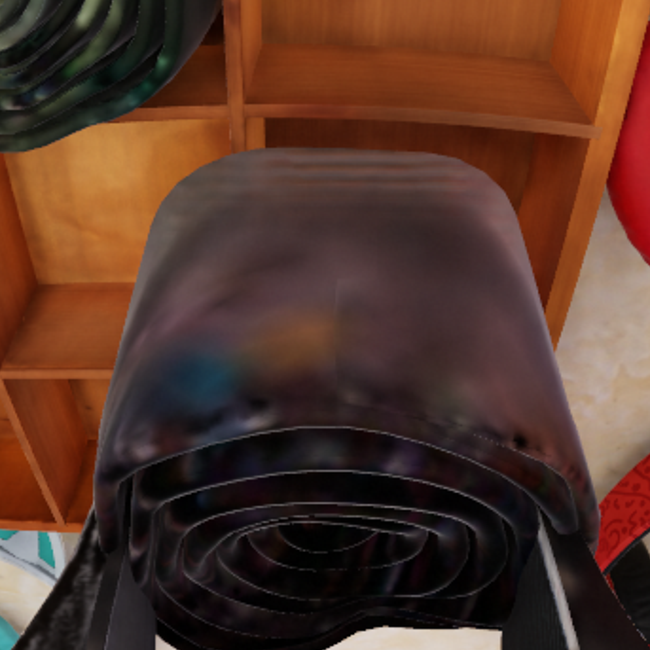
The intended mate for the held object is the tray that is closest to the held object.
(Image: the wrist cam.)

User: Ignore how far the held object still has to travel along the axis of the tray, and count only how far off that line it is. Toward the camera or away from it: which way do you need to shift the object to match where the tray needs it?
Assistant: Away

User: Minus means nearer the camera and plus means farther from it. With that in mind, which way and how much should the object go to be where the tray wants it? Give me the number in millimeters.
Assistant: +9 mm

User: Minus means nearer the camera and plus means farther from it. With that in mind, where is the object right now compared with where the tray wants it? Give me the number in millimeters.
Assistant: -9 mm

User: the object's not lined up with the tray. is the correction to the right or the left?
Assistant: to the right

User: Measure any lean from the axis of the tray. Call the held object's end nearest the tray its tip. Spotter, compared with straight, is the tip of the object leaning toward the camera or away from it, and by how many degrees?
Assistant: Toward the camera, 5.4°

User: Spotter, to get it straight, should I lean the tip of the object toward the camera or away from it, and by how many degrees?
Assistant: Away from the camera, 5.4°

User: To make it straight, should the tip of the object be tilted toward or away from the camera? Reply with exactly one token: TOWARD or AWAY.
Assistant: AWAY
